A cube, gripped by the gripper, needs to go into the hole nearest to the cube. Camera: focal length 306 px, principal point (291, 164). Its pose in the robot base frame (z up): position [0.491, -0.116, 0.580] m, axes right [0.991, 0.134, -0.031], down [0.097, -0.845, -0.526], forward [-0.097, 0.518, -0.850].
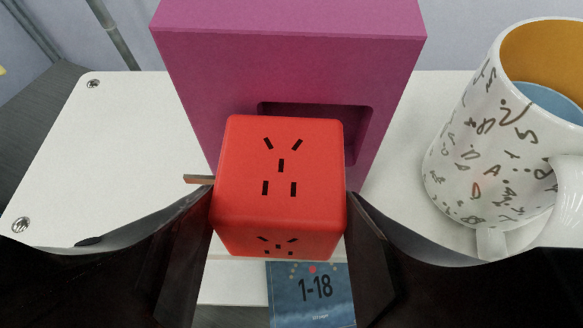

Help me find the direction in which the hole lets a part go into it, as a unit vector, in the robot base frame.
[-0.08, 1.00, 0.00]

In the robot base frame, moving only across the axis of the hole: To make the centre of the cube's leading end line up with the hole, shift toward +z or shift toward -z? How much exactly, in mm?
+z, 1.4 mm

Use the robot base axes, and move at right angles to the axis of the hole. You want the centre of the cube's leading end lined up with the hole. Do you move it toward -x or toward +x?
+x

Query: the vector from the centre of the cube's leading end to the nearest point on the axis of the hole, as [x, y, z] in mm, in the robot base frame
[15.7, 1.3, 1.4]

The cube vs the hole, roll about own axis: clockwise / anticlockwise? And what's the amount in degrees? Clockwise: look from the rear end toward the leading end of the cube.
clockwise, 1°

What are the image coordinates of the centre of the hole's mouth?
(311, 138)

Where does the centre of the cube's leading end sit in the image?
(285, 145)

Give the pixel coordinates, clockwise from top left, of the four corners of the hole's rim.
(255, 101), (375, 105), (354, 167), (264, 163)

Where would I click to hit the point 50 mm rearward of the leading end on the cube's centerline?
(279, 225)

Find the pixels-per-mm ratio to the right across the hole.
1.7

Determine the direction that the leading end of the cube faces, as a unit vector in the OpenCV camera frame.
[0.05, -0.86, 0.50]

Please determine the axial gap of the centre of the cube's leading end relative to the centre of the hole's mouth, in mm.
4.3 mm

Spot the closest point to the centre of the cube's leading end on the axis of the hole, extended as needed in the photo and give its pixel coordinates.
(311, 144)

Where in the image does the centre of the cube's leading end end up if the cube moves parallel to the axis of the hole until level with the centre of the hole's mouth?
(285, 139)
